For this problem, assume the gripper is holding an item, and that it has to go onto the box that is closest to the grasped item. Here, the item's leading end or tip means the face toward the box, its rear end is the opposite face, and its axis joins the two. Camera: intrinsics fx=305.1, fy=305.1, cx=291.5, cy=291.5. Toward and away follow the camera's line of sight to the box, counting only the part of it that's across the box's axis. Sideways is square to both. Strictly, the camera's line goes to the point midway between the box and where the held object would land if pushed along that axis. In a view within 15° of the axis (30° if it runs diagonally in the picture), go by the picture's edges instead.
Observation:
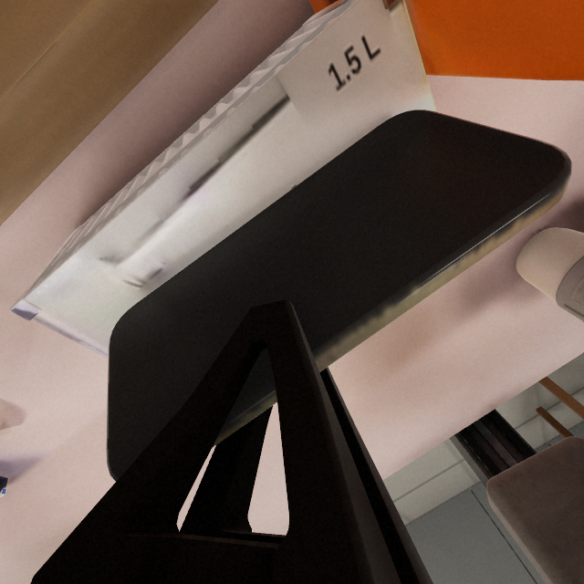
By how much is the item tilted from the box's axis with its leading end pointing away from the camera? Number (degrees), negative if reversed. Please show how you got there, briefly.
If it were straight, the item would be seen about 23° from end-on
It's seen about 32° from end-on
Its rear end leans 32 - 23 = 9° away from the camera, so its leading end points toward the camera
Answer: -9

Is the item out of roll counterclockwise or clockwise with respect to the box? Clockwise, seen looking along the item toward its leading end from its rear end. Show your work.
Across its leading end, its midline runs from (133, 314) to (390, 126)
Matched to the box, that would run from (143, 320) to (387, 113)
So it's rolled about 5° clockwise
Answer: clockwise

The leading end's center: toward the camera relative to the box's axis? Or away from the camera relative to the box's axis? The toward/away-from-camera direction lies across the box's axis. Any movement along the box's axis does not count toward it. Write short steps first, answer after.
Leading end at (259, 222), box at (256, 240)
Gap along the axis ≈ 6.6 mm
Pushed straight on, it lands at (256, 217)
Its miss has a component of 20.3 px toward the camera
Scale that way ≈ 1.95 px/mm
Offset = 20.3 / 1.95 = 10.4 mm
Answer: toward

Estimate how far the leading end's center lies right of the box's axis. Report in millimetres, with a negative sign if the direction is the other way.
+4.8

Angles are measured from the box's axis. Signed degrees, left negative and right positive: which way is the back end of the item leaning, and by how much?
+5°

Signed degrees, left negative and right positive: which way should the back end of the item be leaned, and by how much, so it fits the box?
-5°
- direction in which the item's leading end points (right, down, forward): [-0.40, -0.60, 0.69]
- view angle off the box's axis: 25 degrees
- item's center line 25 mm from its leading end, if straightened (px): (271, 244)
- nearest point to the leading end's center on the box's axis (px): (259, 245)
